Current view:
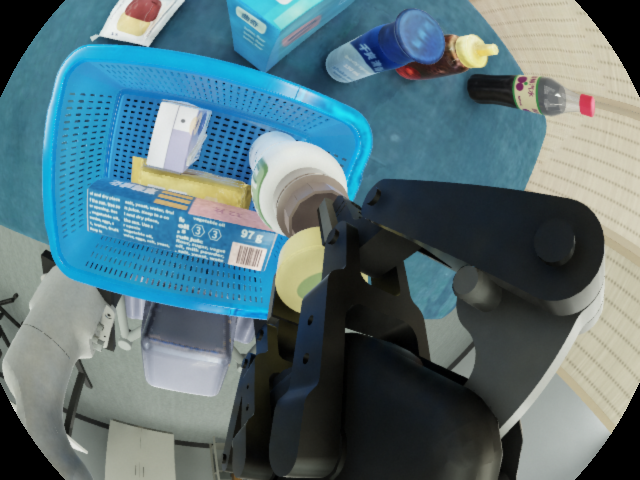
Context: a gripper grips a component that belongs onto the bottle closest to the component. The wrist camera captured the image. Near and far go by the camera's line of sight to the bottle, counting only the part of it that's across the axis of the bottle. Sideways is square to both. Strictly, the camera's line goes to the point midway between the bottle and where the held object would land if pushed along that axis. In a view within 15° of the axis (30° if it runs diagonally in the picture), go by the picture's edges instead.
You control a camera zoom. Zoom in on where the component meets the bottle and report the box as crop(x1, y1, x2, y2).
crop(210, 180, 420, 390)
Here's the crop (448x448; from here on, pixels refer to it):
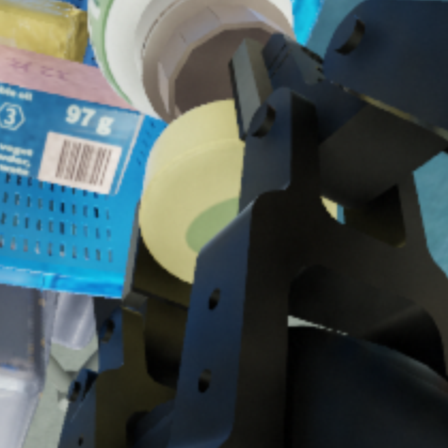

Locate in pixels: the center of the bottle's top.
(239, 91)

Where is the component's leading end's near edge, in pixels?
(192, 106)

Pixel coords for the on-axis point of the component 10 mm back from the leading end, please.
(237, 203)

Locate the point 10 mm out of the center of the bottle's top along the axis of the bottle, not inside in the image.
(253, 111)

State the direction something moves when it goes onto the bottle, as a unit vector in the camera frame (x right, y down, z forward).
[-0.28, -0.47, 0.84]

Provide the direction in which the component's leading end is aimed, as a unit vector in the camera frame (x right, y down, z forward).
[-0.06, -0.50, 0.86]

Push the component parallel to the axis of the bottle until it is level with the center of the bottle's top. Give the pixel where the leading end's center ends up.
(222, 151)

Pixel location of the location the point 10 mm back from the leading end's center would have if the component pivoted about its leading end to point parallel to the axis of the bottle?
(248, 201)

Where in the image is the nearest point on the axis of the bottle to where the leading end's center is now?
(254, 112)

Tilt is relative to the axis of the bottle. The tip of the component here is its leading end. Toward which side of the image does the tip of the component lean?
Right

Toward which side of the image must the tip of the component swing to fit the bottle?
Left

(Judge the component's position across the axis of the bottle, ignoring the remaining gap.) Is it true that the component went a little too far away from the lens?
Yes
